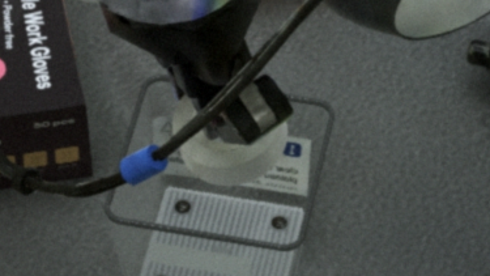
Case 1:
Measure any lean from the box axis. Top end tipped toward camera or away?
toward

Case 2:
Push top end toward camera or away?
away

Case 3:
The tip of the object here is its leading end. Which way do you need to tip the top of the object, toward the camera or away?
away

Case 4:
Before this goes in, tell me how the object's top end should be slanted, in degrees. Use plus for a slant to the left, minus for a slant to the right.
-11°

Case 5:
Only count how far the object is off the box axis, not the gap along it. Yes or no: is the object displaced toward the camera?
No

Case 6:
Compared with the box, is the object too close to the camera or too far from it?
Too far

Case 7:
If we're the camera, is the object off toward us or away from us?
away from us

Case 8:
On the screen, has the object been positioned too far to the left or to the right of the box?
It has been positioned too far to the right.

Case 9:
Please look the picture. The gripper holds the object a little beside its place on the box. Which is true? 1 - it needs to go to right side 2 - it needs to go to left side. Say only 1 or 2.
2

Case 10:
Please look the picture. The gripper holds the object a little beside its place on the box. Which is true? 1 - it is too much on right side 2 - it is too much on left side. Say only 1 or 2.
1
